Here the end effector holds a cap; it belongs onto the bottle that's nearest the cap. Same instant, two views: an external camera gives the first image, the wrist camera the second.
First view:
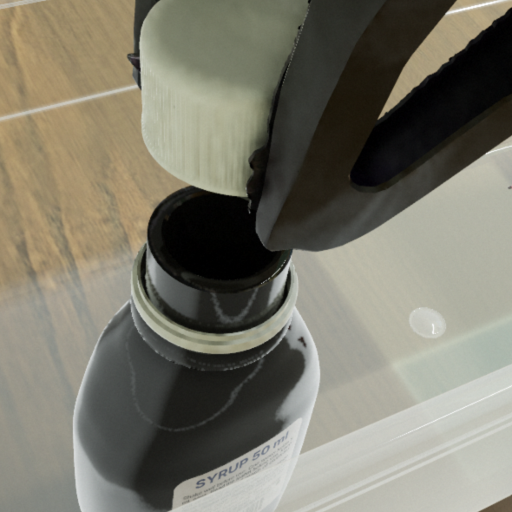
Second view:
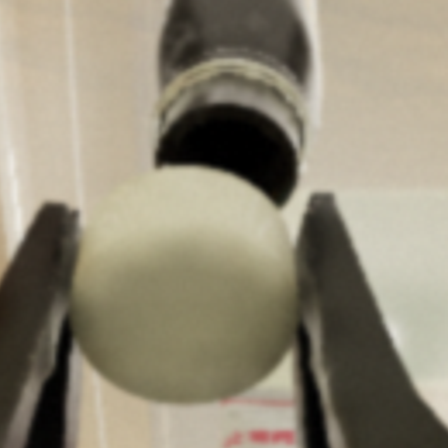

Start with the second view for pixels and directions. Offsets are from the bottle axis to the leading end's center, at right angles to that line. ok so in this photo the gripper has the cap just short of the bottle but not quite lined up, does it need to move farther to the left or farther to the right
farther to the right
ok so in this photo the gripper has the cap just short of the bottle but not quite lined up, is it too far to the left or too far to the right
too far to the left
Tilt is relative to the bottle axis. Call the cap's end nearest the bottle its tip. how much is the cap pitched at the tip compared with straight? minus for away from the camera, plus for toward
-2.9°
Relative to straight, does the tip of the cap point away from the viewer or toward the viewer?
away
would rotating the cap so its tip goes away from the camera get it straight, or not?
no
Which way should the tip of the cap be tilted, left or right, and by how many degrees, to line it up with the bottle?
Right, 5.4 degrees
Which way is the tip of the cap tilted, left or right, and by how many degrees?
Left, 5.4 degrees
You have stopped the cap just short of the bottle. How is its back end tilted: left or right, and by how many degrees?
Right, 5.4°
